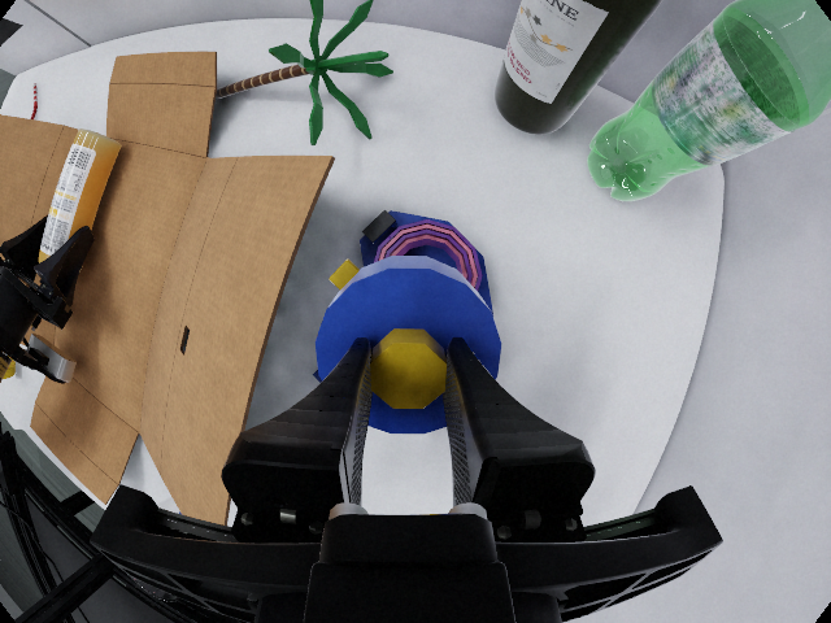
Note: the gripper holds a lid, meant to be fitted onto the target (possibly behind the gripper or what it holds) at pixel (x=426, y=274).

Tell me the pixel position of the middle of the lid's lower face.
(408, 334)
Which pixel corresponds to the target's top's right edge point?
(482, 274)
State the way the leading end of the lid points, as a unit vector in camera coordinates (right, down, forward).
[-0.02, -0.32, 0.95]
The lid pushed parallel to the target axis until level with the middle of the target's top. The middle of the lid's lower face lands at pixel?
(412, 326)
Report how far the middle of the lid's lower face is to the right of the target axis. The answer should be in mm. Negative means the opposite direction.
-8
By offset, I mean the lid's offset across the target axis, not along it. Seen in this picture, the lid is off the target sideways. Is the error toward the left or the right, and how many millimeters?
Toward the left, 8 mm
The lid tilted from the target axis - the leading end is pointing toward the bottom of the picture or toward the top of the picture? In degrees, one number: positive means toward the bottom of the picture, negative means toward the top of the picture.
-17
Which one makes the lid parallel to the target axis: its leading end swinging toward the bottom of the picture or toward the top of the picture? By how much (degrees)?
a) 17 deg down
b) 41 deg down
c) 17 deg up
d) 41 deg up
a
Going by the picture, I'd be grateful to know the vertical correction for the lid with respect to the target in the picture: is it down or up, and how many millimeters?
Up, 29 mm
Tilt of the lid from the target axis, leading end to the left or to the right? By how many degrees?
3 deg left
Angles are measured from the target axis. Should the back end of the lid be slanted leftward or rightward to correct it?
It should be slanted leftward.
